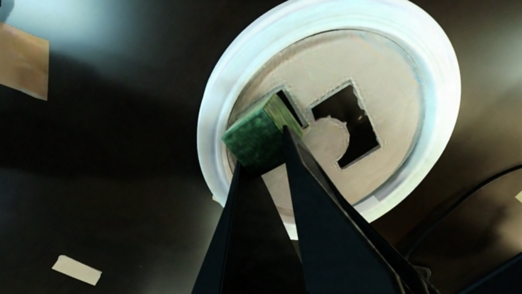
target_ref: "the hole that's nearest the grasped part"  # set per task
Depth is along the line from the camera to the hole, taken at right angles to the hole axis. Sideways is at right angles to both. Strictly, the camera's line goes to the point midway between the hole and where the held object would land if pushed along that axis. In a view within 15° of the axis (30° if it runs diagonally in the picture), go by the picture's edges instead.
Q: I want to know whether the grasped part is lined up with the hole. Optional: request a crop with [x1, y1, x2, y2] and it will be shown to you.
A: [190, 40, 360, 210]
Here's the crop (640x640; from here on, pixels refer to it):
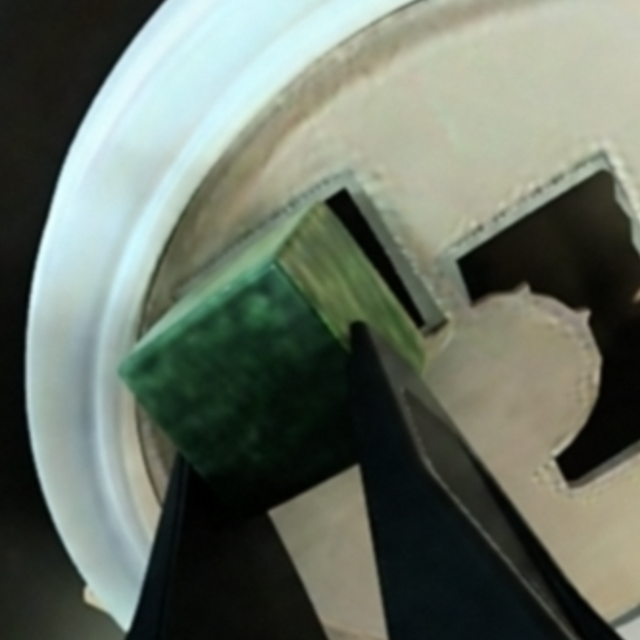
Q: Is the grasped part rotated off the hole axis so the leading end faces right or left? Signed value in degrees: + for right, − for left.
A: 20
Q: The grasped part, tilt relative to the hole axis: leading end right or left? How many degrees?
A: right, 20 degrees
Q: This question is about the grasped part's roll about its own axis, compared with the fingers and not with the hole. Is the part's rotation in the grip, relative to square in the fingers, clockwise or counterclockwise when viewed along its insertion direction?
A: Clockwise
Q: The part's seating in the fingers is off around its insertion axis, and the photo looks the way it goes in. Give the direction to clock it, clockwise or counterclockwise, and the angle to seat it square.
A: counterclockwise, 2°
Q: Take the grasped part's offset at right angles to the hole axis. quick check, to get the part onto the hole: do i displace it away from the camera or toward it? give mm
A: away from the camera, 3.1 mm
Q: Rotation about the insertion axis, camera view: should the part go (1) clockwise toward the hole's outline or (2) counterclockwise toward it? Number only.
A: 1
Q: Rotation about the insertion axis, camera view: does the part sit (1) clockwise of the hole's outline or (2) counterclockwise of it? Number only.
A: 2
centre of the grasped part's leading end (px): (304, 320)
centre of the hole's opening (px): (311, 311)
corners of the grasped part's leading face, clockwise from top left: (181, 296), (322, 192), (433, 346), (288, 430)
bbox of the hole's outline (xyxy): [165, 164, 449, 436]
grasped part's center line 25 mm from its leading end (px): (264, 389)
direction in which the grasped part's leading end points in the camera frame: [0.25, -0.46, 0.85]
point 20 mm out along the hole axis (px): (335, 359)
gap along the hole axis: 9.2 mm
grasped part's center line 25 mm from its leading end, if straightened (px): (335, 390)
